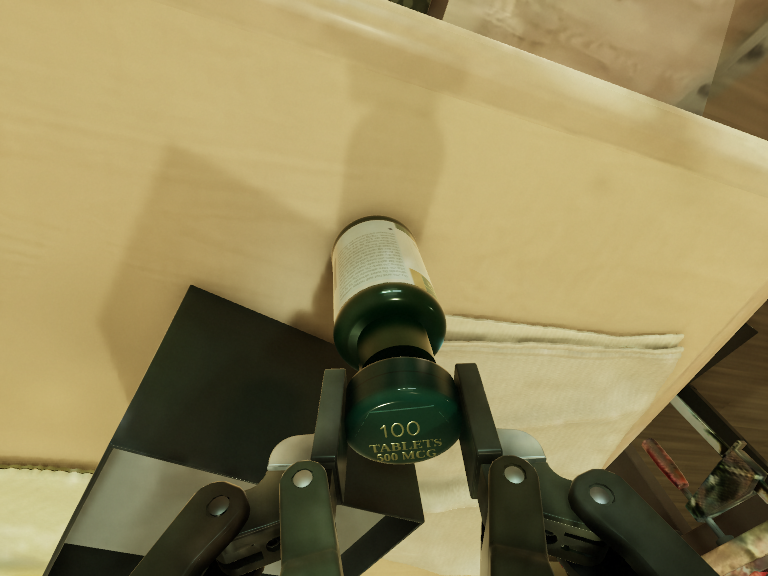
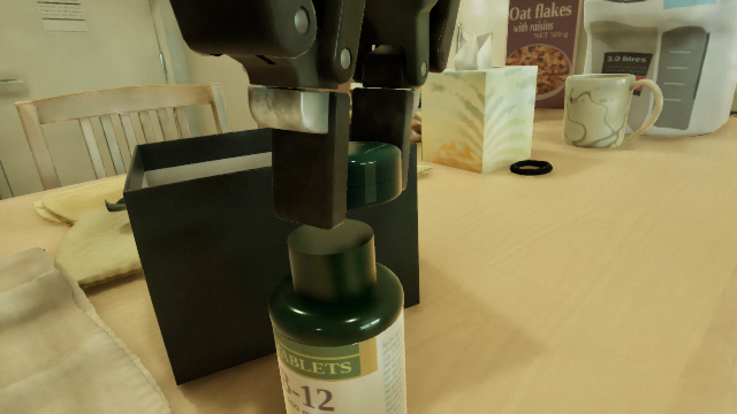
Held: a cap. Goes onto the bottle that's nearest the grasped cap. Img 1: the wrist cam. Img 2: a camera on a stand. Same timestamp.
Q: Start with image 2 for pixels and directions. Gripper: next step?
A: Tilt the cap's tail end 5 degrees to the near side, pivoting on its leading end. Shift the cap 5.9 mm left and 2.1 mm to the far side. Then guide it straight on.
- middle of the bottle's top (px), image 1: [398, 374]
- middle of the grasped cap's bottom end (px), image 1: [400, 394]
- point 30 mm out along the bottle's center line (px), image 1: [411, 440]
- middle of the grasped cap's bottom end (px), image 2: [343, 194]
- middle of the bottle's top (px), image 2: [330, 234]
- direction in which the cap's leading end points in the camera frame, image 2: [0.05, 0.96, 0.27]
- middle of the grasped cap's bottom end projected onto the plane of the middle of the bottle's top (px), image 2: [347, 235]
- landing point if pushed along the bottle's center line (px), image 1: [394, 364]
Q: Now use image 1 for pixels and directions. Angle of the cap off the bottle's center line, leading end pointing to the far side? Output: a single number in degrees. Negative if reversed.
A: -1
